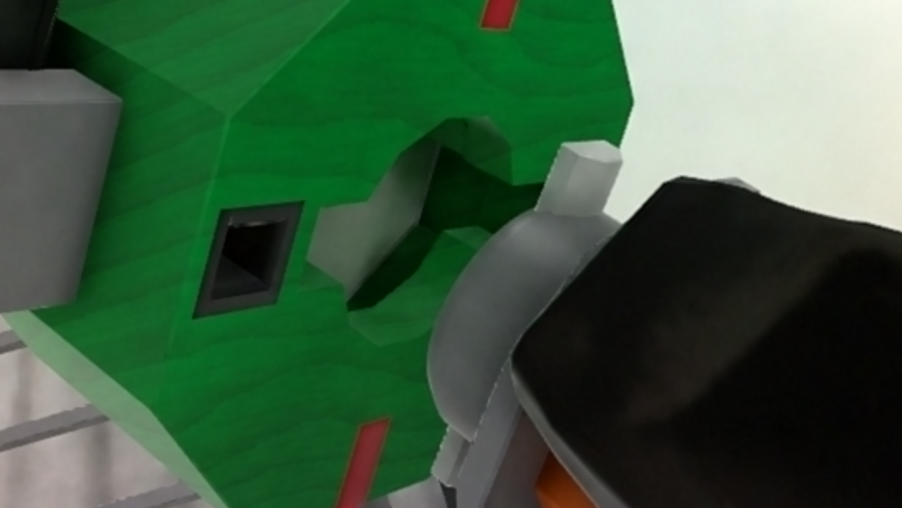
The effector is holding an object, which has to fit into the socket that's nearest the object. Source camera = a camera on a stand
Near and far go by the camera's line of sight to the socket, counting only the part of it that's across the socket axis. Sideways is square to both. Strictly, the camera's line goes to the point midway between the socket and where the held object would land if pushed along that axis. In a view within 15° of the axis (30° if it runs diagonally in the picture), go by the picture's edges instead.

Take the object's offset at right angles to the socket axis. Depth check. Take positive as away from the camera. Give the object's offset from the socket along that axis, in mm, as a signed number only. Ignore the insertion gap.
-4.9
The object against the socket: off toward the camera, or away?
toward the camera
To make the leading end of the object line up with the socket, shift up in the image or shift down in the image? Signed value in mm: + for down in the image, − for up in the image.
-2.4
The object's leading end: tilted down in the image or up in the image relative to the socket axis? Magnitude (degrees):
up, 5°
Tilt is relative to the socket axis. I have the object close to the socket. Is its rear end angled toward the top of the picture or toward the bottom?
Bottom
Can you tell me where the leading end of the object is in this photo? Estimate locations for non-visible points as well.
(506, 302)
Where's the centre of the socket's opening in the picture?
(431, 231)
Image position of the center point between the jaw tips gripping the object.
(635, 413)
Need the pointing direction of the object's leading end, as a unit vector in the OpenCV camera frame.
[-0.68, -0.42, 0.60]
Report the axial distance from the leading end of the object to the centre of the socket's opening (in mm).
14.0 mm
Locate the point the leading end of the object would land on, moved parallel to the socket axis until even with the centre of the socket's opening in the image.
(397, 239)
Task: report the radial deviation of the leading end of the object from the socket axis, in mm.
5.5 mm
